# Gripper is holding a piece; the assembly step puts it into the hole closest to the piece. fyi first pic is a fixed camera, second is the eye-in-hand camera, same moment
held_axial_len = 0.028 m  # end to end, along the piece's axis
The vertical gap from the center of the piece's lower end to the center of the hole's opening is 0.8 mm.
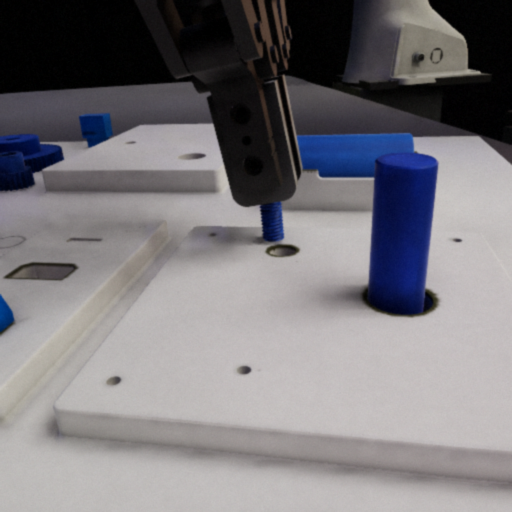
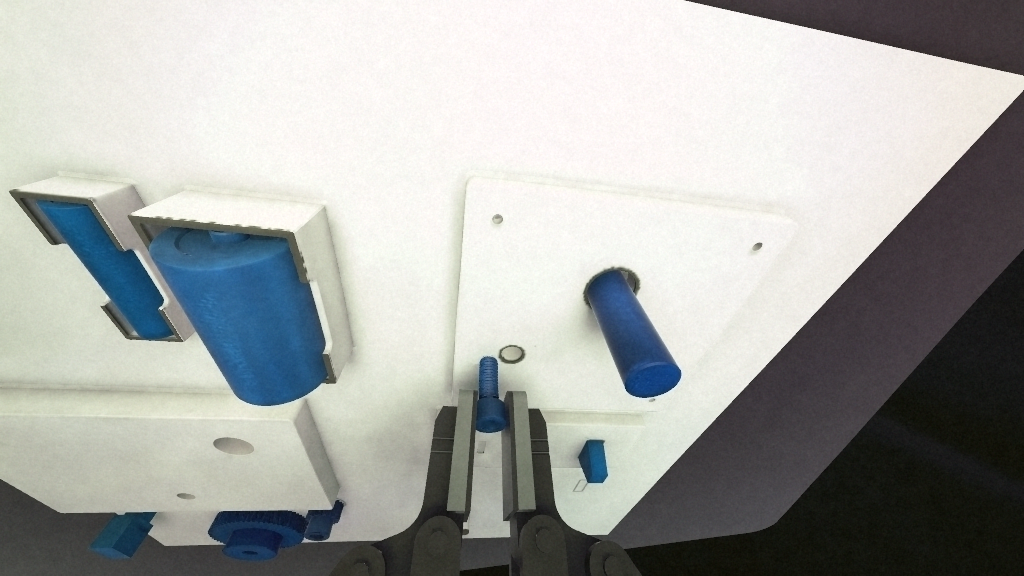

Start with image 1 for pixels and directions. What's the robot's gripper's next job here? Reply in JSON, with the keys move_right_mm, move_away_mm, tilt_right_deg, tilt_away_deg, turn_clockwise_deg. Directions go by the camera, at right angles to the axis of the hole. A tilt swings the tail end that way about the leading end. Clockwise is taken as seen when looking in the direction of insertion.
{"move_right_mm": 3.1, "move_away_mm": -9.8, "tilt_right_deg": 4, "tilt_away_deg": 0, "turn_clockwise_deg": 0}
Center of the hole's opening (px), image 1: (282, 250)
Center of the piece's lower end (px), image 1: (273, 238)
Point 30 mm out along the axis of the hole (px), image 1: (280, 167)
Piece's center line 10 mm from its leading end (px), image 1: (270, 213)
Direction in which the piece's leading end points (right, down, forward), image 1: [0.11, 0.91, 0.41]
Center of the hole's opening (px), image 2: (511, 354)
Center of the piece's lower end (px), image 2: (488, 362)
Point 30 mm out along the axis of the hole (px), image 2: (516, 420)
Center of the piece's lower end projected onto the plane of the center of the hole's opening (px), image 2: (488, 360)
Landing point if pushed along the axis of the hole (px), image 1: (273, 240)
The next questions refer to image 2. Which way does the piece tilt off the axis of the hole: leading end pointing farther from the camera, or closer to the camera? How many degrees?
4° closer
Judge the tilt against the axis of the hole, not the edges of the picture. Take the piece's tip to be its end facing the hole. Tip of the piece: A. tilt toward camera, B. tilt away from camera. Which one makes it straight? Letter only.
B
